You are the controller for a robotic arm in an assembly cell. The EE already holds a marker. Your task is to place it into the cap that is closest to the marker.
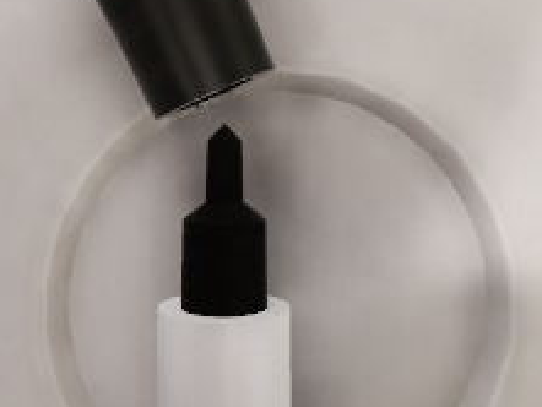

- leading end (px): [224, 123]
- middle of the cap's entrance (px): [215, 94]
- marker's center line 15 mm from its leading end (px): [224, 253]
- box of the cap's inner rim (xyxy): [176, 77, 254, 111]
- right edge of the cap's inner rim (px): [254, 77]
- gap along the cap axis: 3.8 mm
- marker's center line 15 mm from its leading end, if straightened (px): [277, 242]
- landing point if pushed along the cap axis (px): [211, 92]

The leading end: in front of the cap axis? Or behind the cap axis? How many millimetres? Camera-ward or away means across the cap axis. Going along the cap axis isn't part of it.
Unclear from this view: probably between 23.0 mm in front and 3.0 mm behind. I'd look again from closer, or from another side.

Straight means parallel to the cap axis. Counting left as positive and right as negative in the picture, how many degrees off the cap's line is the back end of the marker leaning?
24°

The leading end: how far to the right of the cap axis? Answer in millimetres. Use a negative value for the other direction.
-0.4

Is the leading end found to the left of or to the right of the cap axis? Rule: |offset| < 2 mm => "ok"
ok
